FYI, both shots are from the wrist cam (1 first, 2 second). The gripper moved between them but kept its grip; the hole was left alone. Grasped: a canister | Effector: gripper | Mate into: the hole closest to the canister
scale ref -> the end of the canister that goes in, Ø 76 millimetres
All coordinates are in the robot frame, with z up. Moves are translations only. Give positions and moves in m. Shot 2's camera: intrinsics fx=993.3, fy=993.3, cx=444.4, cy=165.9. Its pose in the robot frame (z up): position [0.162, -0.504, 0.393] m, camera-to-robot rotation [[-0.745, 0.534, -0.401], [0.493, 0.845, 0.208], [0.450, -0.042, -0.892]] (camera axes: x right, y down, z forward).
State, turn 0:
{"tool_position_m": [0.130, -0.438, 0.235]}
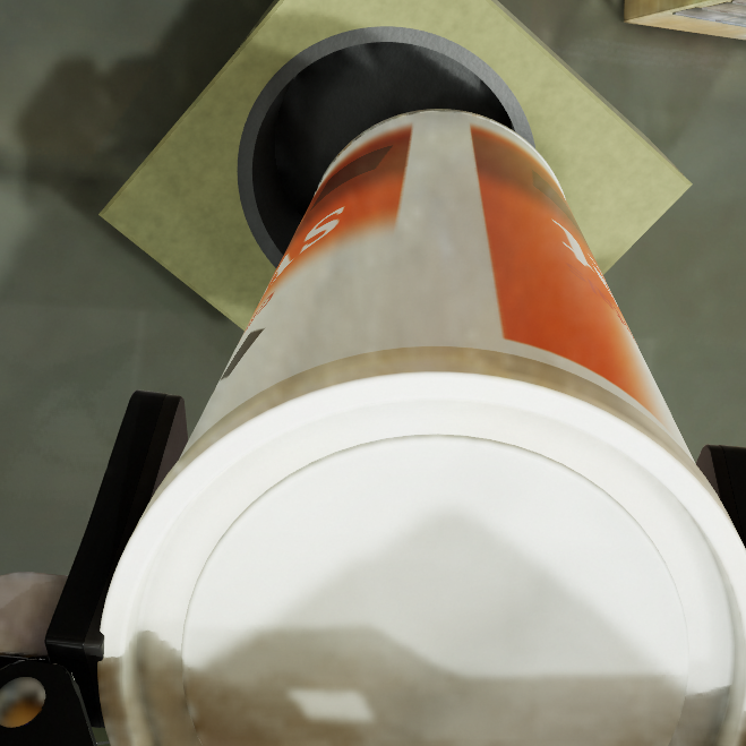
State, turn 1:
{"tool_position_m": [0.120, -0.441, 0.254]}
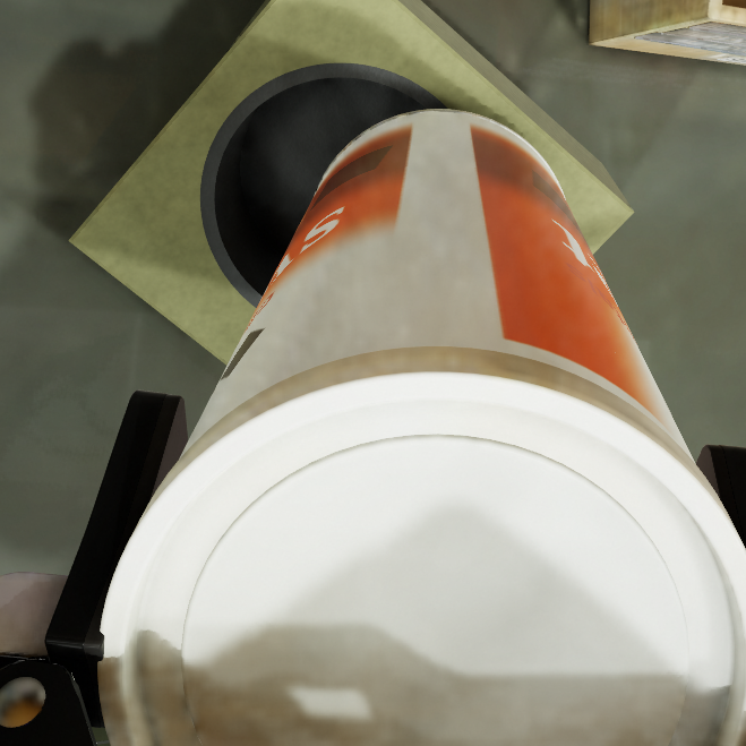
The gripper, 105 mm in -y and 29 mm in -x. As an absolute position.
[0.091, -0.546, 0.254]

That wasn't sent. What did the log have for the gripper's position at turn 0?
[0.130, -0.438, 0.235]
